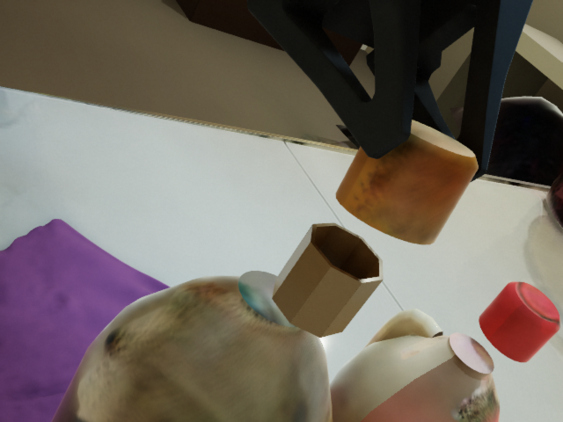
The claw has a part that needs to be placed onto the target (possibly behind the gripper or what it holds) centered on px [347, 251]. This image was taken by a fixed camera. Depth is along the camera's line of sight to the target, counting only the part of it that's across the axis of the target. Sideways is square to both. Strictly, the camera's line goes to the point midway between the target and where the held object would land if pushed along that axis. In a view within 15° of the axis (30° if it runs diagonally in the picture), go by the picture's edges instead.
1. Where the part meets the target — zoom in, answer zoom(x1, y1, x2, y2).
zoom(210, 40, 490, 320)
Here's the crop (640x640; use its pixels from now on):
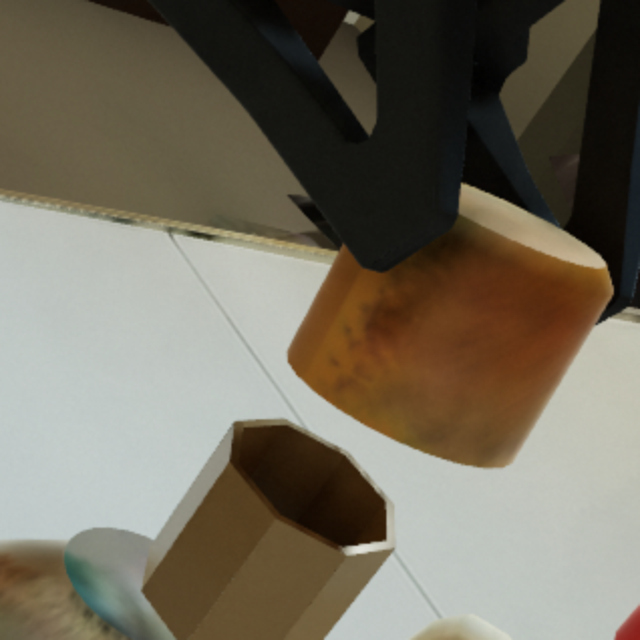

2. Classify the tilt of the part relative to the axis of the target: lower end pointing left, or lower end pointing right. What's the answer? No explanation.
right

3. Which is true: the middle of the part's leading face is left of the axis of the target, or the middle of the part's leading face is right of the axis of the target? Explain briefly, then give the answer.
Lower end at [400, 402], target at [314, 483]
Gap along the axis ≈ 16.9 mm
Pushed straight on, it lands at [335, 490]
Its miss has a component of 21.6 px right
Scale that way ≈ 7.15 px/mm
Offset = 21.6 / 7.15 = 3.0 mm
Final answer: right

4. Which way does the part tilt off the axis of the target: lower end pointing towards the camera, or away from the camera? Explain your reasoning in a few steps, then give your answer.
If it were straight, the part would be seen about 66° from end-on
It's seen about 74° from end-on
Its back end leans 74 - 66 = 8° away from the camera, so its lower end points towards the camera
Final answer: towards

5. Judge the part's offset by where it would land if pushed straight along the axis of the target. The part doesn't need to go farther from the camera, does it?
No, it doesn't.

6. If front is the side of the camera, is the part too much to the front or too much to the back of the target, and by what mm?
Too much to the back, 2.0 mm.
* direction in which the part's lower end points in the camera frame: [-0.38, 0.86, 0.33]
